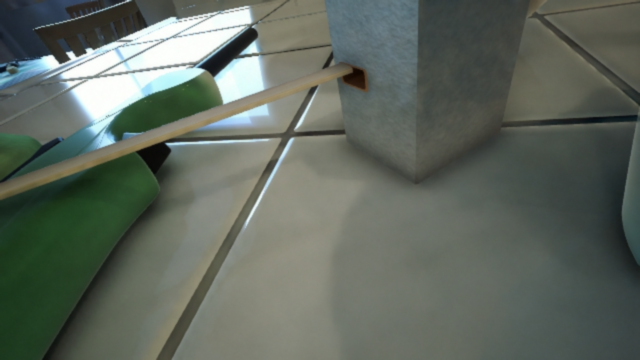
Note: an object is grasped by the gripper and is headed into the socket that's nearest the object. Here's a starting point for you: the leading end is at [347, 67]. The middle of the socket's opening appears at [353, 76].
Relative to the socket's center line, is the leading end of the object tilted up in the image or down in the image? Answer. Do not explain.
down
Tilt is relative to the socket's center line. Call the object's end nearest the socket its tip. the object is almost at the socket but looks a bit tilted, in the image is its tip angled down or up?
its tip is angled down.
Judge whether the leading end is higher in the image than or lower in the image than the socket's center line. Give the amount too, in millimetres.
3 mm higher
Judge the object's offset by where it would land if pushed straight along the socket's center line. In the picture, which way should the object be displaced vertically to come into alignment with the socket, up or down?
Down
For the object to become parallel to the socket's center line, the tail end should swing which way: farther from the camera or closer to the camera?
closer
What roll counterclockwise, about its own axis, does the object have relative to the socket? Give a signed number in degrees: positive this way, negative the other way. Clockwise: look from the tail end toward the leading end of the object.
0
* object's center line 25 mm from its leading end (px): [260, 98]
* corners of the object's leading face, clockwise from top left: [341, 61], [352, 67], [353, 72], [342, 66]
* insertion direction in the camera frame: [0.83, -0.47, 0.31]
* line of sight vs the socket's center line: 58°
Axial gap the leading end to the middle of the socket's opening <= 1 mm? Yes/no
yes
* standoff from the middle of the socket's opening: 0 mm
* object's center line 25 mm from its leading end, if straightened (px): [265, 102]
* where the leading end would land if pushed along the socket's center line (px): [348, 66]
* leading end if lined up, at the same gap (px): [351, 77]
